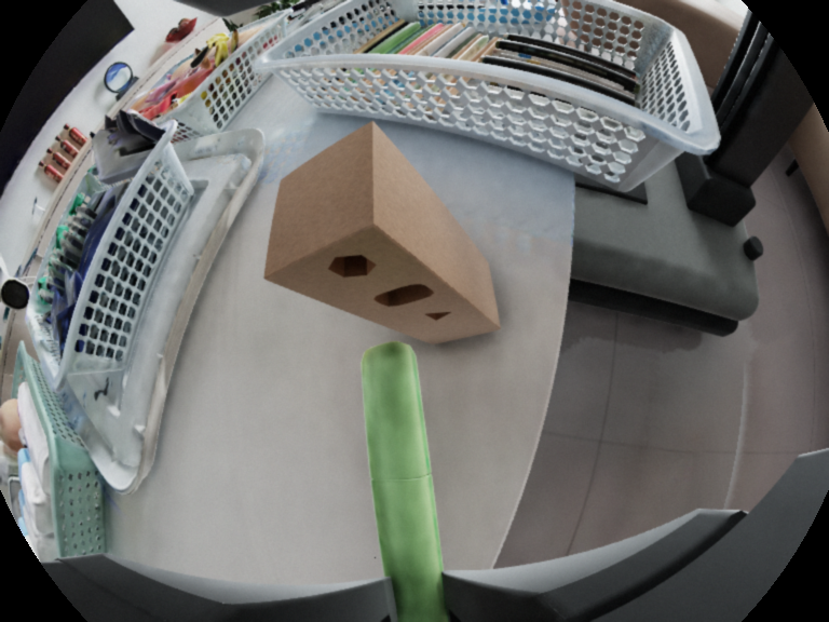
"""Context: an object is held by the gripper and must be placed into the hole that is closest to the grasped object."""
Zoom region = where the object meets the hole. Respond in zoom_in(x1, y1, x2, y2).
zoom_in(190, 210, 550, 570)
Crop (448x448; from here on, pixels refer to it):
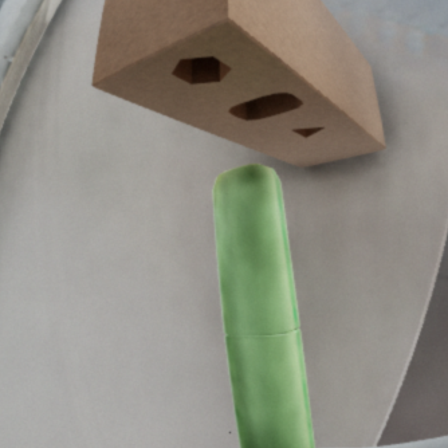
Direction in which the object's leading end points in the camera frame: [-0.11, -0.92, 0.38]
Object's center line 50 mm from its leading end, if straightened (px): [261, 381]
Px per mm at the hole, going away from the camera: 1.5
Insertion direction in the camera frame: [-0.08, -0.94, 0.33]
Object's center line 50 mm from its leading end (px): [268, 384]
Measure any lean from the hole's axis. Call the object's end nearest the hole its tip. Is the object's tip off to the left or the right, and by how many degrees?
The left, 2°
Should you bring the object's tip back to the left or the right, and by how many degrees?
The right, 2°
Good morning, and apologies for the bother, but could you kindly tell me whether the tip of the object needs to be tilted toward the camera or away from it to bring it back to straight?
Toward
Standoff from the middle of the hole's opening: 15.5 mm
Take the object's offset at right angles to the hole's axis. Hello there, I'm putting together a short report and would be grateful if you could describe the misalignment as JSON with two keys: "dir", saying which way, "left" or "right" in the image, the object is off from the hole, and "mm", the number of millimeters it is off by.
{"dir": "left", "mm": 6.1}
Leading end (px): [244, 169]
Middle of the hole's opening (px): [265, 107]
